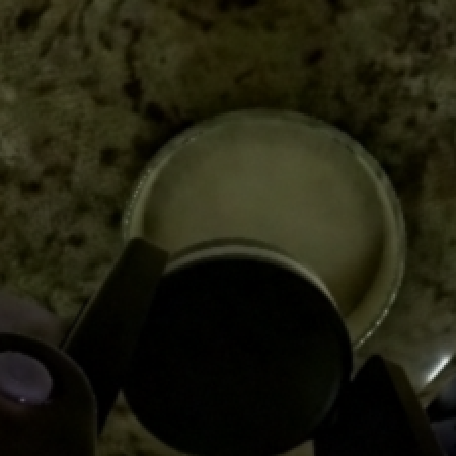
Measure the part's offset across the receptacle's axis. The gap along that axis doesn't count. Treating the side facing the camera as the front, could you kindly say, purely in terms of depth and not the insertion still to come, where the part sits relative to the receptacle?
Behind it

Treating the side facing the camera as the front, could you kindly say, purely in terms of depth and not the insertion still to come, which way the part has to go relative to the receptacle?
Toward the front

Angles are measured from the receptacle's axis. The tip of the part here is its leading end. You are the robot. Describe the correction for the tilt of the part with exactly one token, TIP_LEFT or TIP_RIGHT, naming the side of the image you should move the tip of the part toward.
TIP_RIGHT

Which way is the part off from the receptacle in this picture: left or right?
left
